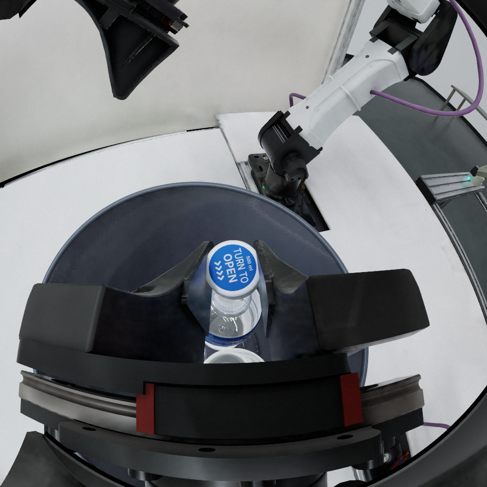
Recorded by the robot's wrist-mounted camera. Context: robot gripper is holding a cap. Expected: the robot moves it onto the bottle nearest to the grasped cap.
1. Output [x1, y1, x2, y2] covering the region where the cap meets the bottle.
[190, 240, 300, 350]
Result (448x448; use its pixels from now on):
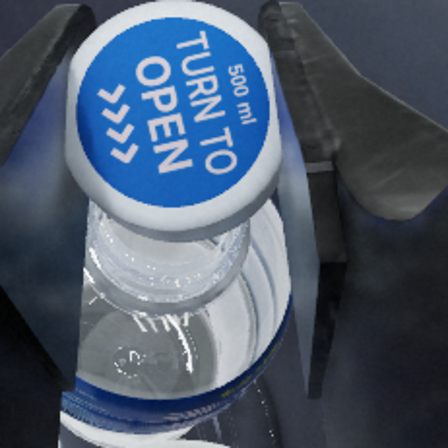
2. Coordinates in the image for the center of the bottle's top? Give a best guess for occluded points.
x=170, y=199
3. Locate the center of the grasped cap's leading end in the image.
x=180, y=133
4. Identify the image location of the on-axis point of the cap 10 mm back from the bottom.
x=175, y=120
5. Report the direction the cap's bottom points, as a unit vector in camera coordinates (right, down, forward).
[0.03, 0.29, 0.96]
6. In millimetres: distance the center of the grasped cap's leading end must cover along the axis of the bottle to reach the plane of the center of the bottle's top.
24.3 mm
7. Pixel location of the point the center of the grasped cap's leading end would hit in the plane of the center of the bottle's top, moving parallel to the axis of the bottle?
x=168, y=185
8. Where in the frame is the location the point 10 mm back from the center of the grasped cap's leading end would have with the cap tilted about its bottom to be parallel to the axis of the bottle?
x=186, y=106
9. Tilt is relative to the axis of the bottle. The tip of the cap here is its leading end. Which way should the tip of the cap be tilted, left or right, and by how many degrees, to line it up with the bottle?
Left, 6 degrees
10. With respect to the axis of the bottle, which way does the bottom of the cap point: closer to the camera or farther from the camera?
farther
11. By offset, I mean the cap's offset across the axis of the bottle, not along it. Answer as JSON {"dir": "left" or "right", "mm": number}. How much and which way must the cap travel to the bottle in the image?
{"dir": "right", "mm": 0.8}
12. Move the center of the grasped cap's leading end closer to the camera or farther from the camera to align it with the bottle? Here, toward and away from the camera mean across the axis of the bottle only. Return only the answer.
closer
